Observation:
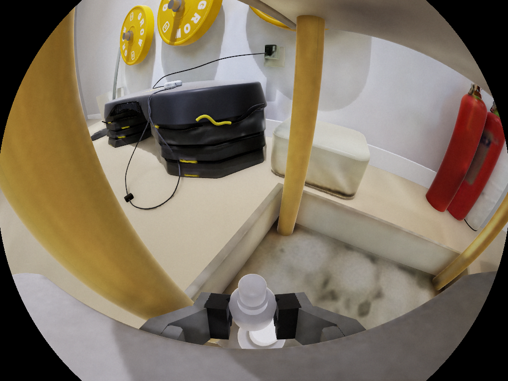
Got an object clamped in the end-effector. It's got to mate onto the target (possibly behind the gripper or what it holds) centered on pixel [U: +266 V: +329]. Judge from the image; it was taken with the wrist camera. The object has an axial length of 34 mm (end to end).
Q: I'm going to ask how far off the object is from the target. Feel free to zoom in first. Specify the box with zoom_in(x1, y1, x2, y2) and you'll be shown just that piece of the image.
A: zoom_in(210, 260, 310, 360)
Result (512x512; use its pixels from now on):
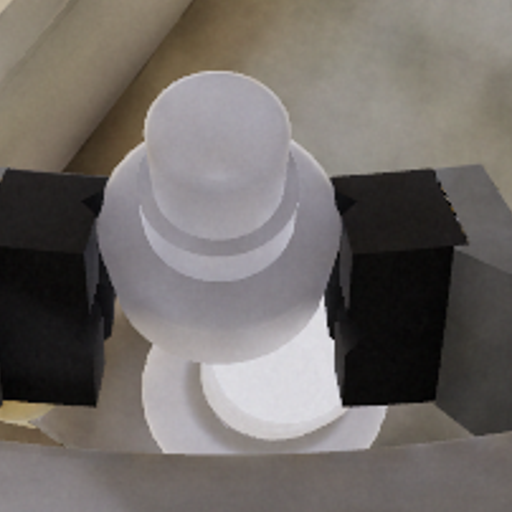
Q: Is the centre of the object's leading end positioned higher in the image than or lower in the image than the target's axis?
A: higher
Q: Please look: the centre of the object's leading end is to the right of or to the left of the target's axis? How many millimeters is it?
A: left, 6.9 mm
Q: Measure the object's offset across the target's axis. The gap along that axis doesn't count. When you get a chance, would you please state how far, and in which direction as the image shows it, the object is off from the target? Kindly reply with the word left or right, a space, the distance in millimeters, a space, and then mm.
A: left 6.9 mm
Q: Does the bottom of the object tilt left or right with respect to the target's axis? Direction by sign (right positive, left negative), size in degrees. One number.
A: 0
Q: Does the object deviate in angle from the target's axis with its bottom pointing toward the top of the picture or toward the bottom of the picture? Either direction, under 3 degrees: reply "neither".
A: down
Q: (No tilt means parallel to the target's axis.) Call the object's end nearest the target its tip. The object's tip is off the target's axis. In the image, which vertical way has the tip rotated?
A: Down
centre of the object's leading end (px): [219, 266]
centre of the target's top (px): [288, 354]
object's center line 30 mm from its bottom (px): [217, 148]
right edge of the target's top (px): [369, 350]
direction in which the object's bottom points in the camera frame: [0.00, 0.84, 0.54]
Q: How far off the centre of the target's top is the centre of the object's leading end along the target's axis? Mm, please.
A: Can't tell exactly from nearly end-on: probably 0 to 10 mm. A side view would help.
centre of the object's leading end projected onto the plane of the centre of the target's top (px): [219, 271]
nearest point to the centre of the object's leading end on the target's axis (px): [290, 351]
